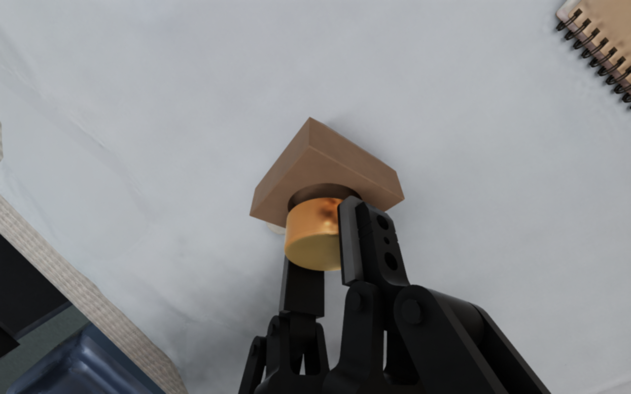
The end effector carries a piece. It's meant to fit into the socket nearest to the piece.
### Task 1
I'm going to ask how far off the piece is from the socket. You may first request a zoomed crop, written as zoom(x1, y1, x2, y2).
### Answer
zoom(260, 110, 400, 250)
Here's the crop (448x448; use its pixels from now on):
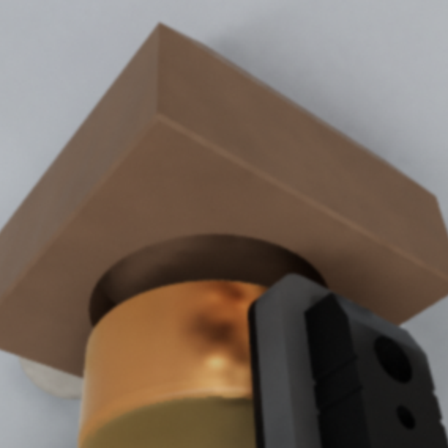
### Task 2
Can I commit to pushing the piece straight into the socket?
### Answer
Yes. It's lined up and straight, so slide it straight in.
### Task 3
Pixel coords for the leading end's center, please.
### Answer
(211, 358)
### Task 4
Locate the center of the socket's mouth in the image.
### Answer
(209, 315)
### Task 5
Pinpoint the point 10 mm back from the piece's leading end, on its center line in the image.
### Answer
(212, 412)
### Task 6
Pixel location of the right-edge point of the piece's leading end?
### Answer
(336, 356)
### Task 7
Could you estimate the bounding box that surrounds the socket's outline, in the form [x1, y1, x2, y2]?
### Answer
[89, 234, 331, 379]
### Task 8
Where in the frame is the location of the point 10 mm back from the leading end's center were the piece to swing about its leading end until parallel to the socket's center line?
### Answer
(213, 412)
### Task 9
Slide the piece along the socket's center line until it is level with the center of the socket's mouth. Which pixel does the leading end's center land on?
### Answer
(209, 314)
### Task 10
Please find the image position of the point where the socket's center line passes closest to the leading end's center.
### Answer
(211, 359)
